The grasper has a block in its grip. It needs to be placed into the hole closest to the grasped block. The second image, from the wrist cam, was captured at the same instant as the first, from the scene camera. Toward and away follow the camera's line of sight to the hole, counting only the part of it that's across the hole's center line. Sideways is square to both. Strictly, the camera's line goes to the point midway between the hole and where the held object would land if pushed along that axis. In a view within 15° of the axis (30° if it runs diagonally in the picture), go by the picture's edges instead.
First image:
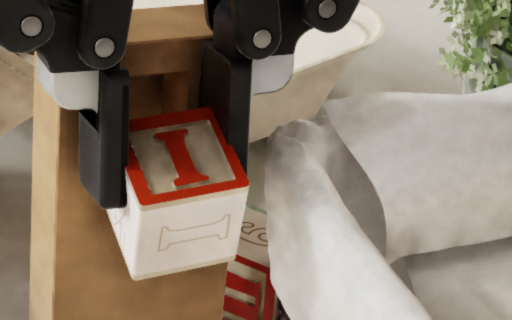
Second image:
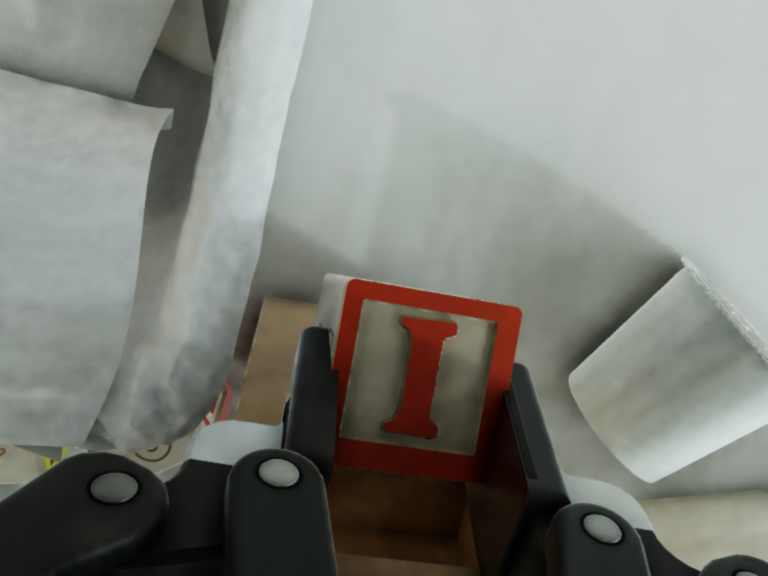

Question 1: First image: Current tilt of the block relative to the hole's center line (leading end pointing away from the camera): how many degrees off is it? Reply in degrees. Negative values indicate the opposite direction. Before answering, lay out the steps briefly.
If it were straight, the block would be seen about 36° from end-on
It's seen about 50° from end-on
Its rear end leans 50 - 36 = 14° farther from the camera, so its leading end points closer to the camera
Answer: -14
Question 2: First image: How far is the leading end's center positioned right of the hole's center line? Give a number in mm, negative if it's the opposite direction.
0.2
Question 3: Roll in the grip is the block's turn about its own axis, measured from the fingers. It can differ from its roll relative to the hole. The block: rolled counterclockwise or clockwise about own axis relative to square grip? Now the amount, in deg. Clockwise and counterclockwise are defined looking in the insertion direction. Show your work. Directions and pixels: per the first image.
Across its leading end, its midline runs from [104, 162] to [207, 144]
Square in the fingers, that would run from [105, 159] to [206, 147]
So it's rolled about 5° counterclockwise
Answer: 5 deg counterclockwise
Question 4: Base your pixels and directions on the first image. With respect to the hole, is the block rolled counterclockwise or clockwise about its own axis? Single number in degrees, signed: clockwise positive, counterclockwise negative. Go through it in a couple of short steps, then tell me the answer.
Across its leading end, its midline runs from [104, 162] to [207, 144]
Matched to the hole, that would run from [105, 159] to [206, 148]
So it's rolled about 6° counterclockwise
Answer: -6
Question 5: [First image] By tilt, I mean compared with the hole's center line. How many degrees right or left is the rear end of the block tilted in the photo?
12° left.
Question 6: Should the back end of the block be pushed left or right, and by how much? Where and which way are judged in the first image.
Right, 12°
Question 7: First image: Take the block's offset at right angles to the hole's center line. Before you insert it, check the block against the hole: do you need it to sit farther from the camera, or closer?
Closer
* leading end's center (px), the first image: [156, 153]
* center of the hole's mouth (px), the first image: [134, 127]
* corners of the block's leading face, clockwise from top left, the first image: [107, 123], [213, 105], [202, 181], [102, 199]
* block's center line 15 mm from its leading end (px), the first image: [173, 193]
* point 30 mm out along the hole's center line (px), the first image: [176, 178]
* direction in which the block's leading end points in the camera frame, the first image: [-0.34, -0.71, 0.61]
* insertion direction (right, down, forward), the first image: [-0.42, -0.46, 0.78]
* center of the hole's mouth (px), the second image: [405, 503]
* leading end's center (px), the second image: [386, 451]
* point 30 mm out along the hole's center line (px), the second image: [438, 347]
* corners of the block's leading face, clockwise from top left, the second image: [297, 422], [441, 442], [492, 485], [315, 463]
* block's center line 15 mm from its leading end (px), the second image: [401, 368]
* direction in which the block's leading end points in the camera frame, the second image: [-0.17, 0.98, 0.01]
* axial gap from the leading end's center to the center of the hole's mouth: 6.6 mm
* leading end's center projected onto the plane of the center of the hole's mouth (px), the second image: [380, 483]
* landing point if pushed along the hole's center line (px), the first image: [148, 142]
